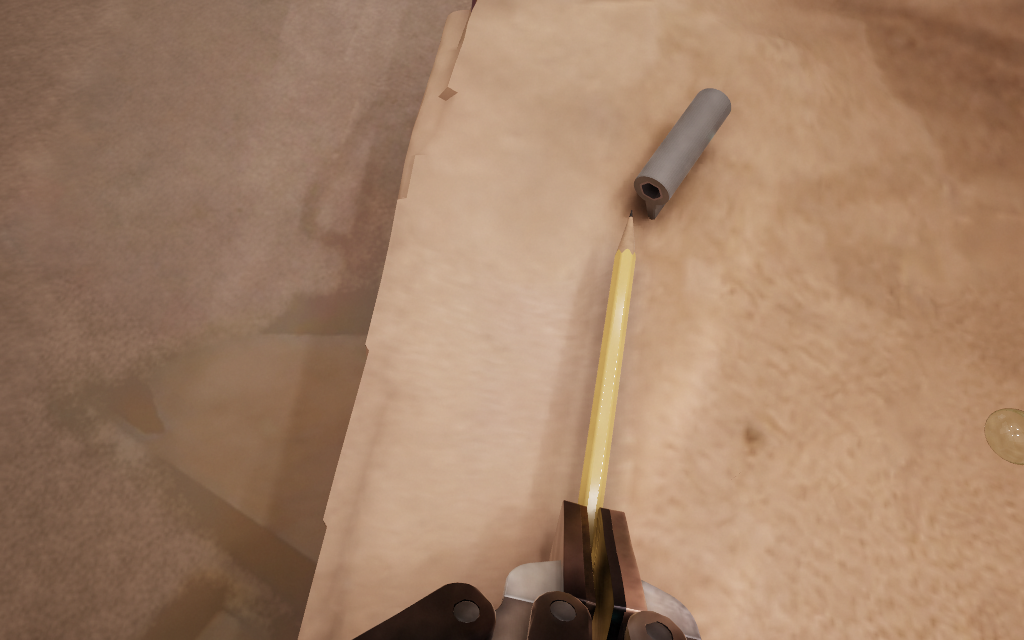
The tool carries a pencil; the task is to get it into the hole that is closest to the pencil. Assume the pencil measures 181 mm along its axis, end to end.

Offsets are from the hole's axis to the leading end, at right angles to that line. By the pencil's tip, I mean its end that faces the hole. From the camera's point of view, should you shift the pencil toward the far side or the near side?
The far side
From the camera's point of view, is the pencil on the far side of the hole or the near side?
The near side
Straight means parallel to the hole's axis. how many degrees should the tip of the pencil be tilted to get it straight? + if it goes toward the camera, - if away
+8°
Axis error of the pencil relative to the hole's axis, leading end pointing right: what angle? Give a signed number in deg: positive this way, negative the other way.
-23
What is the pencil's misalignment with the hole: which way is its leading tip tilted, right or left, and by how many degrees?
Left, 23 degrees
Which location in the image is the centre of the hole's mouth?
[651, 191]
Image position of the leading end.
[631, 210]
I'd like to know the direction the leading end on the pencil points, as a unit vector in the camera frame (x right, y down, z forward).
[0.21, -0.91, 0.35]
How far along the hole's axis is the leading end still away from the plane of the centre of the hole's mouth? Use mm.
13.9 mm
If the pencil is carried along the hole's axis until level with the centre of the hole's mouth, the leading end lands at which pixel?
[651, 183]
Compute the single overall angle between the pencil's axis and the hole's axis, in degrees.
24
